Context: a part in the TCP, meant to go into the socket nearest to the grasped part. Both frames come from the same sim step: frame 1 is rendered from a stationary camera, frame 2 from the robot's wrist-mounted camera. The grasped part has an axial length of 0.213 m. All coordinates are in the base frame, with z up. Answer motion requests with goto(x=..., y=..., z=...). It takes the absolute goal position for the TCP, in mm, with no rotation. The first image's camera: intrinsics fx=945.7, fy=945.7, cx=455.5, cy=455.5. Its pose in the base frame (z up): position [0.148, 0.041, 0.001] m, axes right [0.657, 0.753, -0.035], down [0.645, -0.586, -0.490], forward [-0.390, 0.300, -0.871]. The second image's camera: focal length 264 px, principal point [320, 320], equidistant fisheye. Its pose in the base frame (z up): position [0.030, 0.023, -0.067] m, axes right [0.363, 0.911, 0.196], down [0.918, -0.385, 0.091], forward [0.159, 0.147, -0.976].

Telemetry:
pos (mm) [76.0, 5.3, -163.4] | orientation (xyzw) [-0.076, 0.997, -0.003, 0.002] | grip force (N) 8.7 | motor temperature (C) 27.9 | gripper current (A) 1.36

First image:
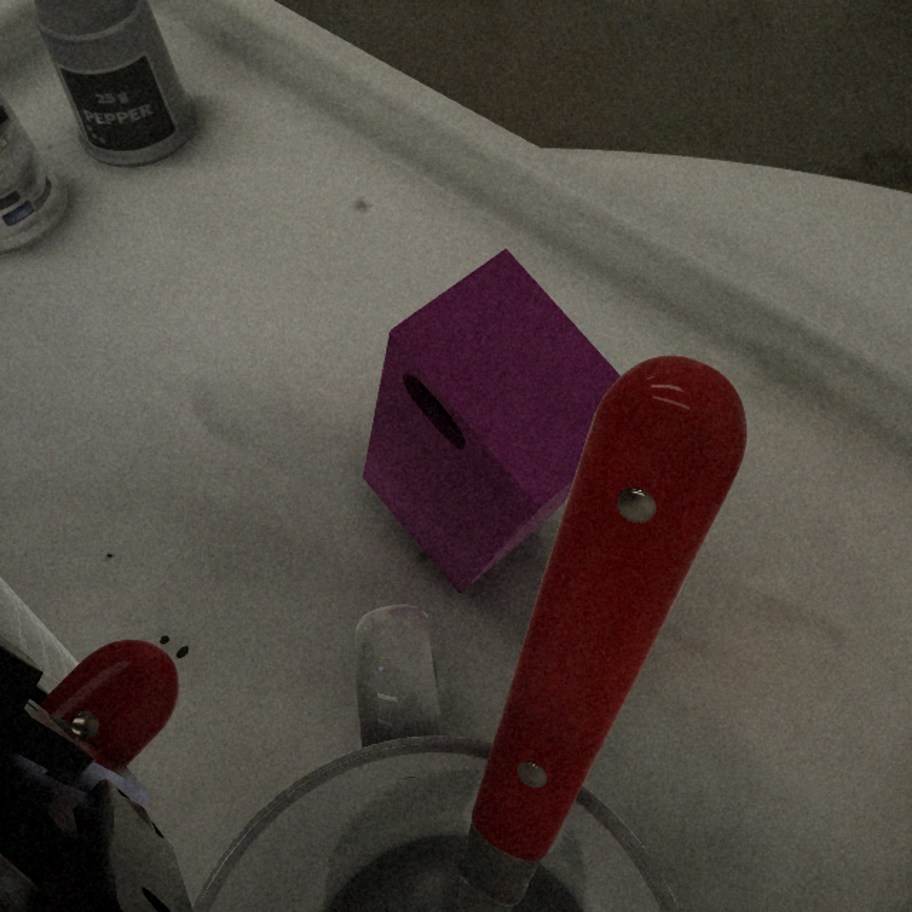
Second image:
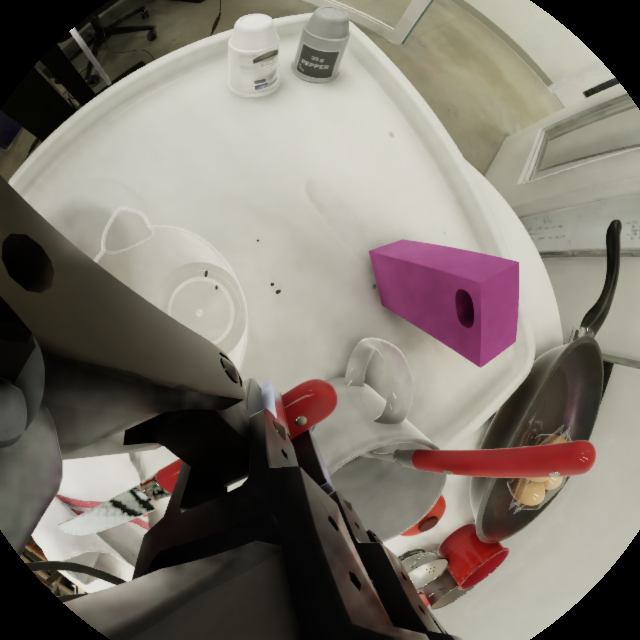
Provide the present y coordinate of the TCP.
5.3 mm

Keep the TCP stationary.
goto(x=76.0, y=5.3, z=-163.4)
